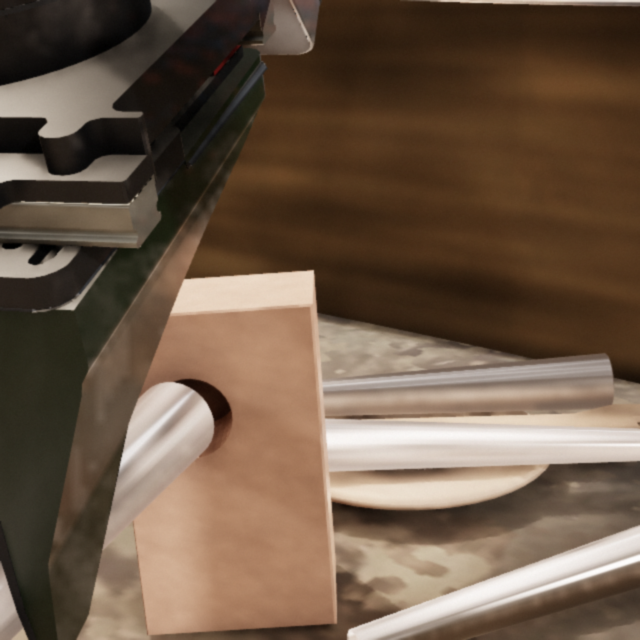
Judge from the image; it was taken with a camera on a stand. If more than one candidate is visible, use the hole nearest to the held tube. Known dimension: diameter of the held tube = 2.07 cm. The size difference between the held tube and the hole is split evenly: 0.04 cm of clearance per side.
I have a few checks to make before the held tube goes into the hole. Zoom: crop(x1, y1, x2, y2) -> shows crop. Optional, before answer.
crop(100, 350, 270, 520)
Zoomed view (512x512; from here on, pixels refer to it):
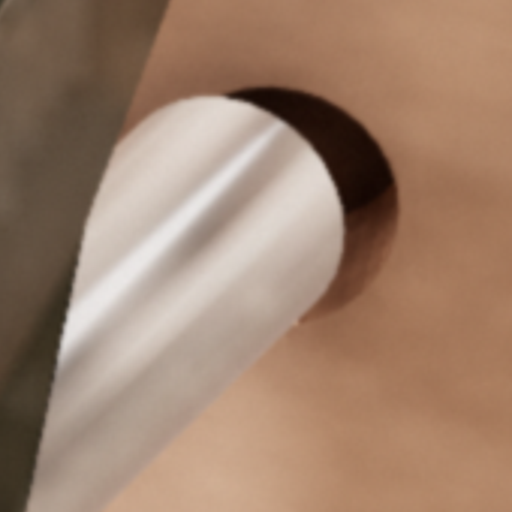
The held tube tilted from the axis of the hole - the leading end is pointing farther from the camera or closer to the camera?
Closer
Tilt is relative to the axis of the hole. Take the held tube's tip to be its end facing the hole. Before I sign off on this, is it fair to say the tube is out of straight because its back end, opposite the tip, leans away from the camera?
Yes
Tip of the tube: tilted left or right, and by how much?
Right by 14°
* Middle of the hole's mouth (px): x=271, y=207
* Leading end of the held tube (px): x=228, y=212
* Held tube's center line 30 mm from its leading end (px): x=71, y=365
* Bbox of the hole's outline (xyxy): [145, 87, 398, 324]
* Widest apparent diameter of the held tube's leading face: 251 px
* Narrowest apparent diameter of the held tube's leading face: 213 px
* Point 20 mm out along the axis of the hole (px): x=242, y=298
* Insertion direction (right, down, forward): [0.00, -0.27, 0.96]
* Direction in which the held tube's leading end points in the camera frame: [0.27, -0.30, 0.92]
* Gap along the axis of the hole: 5 mm
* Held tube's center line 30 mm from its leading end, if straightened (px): x=176, y=358
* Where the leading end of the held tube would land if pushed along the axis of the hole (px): x=236, y=190
